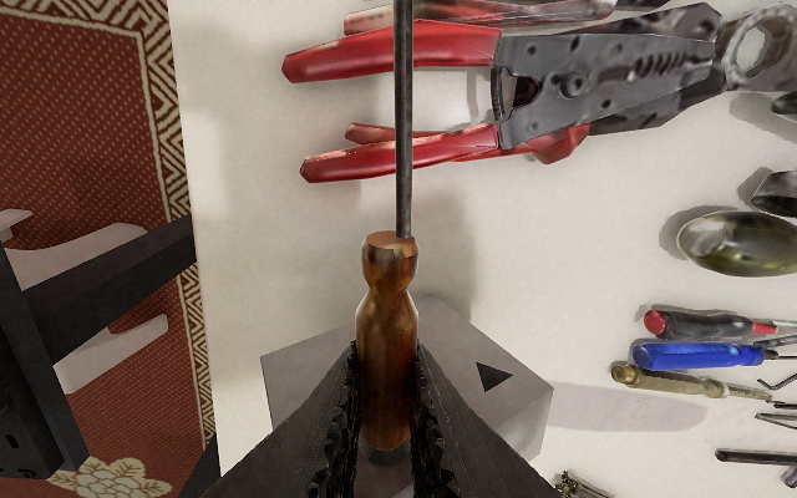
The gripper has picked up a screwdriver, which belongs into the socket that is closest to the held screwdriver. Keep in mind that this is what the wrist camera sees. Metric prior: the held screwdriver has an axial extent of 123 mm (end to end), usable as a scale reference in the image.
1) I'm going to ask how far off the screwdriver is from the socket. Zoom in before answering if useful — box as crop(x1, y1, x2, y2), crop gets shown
crop(250, 218, 530, 498)
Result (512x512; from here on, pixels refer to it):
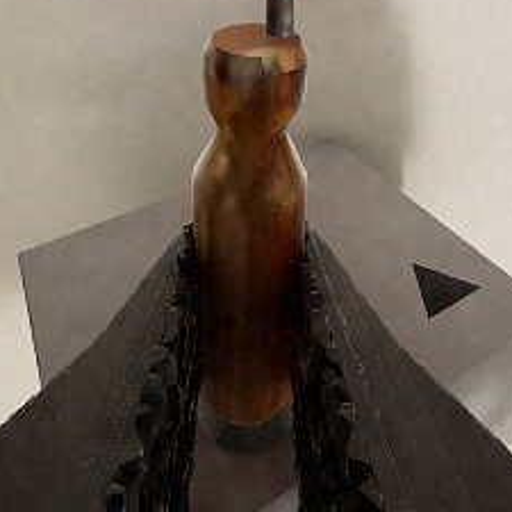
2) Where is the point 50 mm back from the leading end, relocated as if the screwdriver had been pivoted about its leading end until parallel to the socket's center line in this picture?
x=219, y=150
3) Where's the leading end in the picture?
x=246, y=384
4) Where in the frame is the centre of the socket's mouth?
x=247, y=400
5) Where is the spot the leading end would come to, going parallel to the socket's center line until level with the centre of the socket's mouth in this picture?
x=248, y=401
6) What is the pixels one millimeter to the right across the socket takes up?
5.5
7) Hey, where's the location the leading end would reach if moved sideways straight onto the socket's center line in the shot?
x=245, y=383
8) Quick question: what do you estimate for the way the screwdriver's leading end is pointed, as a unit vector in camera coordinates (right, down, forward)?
[-0.03, 0.92, 0.40]
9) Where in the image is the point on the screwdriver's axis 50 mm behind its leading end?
x=252, y=148
